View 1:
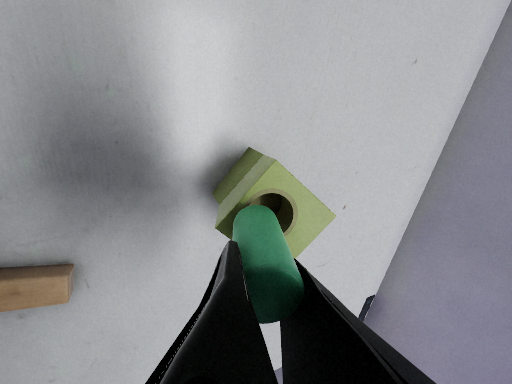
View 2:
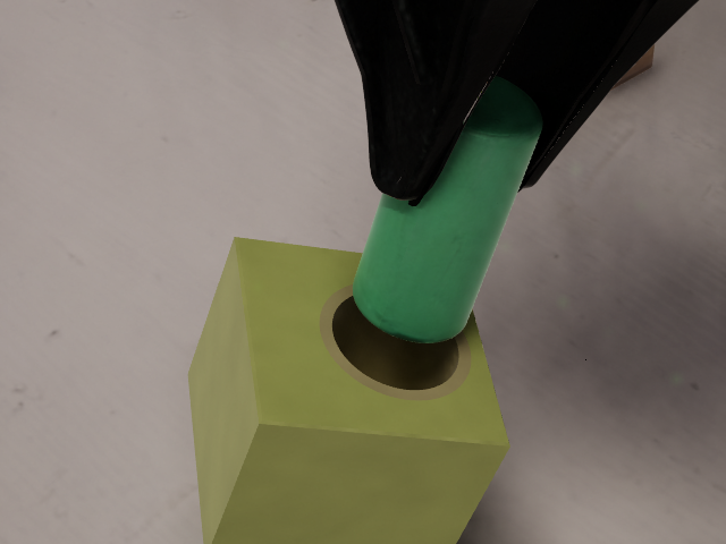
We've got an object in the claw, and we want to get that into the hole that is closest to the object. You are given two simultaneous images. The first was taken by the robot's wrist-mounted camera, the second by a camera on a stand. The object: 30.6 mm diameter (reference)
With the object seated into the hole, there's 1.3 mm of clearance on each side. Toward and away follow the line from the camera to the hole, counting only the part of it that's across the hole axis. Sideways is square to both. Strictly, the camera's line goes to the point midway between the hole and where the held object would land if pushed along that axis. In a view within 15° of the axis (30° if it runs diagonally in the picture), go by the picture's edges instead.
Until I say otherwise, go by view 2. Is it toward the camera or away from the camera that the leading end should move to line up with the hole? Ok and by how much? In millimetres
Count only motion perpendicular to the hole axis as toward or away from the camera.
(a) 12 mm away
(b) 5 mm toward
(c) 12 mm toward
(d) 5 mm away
c
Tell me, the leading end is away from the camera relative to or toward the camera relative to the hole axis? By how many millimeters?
12 mm away
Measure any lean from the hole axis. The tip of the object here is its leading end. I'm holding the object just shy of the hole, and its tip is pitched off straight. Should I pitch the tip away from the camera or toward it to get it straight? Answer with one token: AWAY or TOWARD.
AWAY
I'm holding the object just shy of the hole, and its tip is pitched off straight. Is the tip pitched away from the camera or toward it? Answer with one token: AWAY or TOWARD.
TOWARD
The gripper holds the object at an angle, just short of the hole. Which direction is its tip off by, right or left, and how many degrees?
Right, 4 degrees
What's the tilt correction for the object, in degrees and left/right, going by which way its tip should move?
4° left
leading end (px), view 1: (255, 224)
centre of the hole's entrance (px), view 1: (270, 216)
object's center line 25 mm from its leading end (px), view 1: (258, 245)
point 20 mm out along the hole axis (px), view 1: (276, 228)
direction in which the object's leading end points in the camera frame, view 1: [-0.08, -0.32, 0.94]
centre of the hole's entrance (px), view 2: (396, 339)
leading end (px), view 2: (408, 305)
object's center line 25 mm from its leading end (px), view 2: (436, 227)
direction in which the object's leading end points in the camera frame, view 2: [-0.25, 0.77, 0.59]
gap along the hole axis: 2 mm
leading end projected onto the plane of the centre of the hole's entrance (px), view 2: (406, 310)
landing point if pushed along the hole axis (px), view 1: (255, 223)
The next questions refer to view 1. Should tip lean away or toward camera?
away
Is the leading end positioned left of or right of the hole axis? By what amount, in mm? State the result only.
12 mm left
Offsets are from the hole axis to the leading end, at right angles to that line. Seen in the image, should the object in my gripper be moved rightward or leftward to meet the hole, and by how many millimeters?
Rightward, 12 mm
